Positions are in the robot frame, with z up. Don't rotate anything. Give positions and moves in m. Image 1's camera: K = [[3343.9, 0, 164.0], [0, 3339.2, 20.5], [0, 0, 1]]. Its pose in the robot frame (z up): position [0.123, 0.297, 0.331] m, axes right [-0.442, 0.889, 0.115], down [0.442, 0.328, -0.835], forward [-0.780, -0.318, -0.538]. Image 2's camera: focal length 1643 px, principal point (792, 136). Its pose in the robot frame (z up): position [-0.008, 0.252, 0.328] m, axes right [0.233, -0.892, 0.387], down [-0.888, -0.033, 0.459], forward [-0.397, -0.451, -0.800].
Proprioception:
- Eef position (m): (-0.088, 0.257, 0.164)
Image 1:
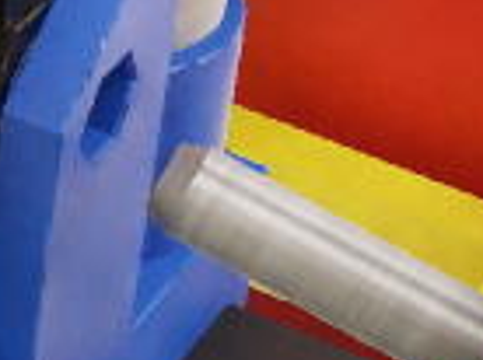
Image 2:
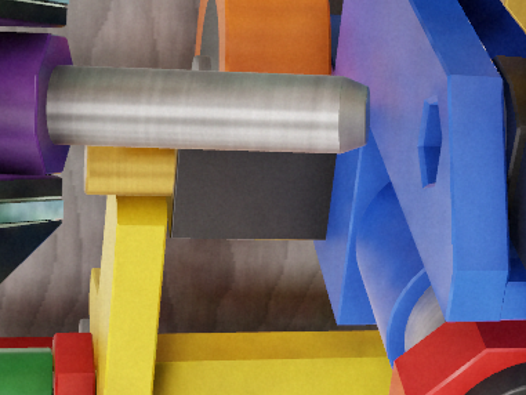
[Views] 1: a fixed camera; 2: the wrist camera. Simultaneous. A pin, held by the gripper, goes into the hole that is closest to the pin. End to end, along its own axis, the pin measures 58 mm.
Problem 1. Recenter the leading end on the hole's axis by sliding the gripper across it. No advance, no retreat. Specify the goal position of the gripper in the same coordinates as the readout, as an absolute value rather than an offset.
(-0.089, 0.257, 0.167)
